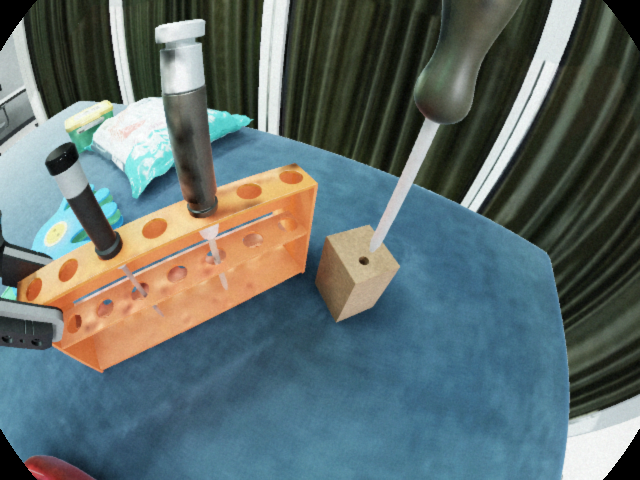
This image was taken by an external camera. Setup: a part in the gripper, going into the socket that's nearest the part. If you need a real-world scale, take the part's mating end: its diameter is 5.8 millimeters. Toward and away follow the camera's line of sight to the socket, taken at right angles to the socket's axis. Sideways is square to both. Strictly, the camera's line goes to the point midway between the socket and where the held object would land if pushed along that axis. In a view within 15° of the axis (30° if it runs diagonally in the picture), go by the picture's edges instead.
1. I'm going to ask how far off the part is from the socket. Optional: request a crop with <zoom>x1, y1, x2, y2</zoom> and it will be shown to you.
<zoom>320, 200, 420, 300</zoom>
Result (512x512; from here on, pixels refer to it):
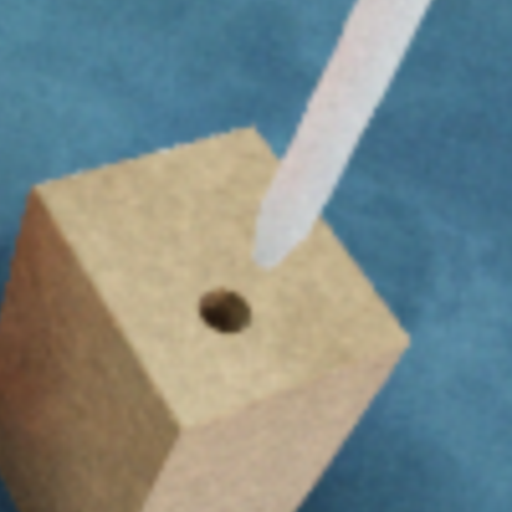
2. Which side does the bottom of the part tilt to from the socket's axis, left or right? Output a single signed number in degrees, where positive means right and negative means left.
-1.5
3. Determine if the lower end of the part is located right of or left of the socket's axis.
Right
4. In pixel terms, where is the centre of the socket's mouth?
(225,311)
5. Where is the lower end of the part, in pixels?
(264,259)
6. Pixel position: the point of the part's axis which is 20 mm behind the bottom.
(330,129)
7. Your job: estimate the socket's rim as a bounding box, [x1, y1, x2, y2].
[198, 288, 251, 334]
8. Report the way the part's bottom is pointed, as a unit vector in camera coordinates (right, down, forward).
[-0.17, 0.65, 0.74]
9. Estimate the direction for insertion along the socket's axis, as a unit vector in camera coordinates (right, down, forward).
[-0.14, 0.64, 0.75]
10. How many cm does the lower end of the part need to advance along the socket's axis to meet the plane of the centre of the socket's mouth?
1.01 cm
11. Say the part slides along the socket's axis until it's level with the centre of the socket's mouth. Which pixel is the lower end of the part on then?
(238,313)
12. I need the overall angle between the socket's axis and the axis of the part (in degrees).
2.1°
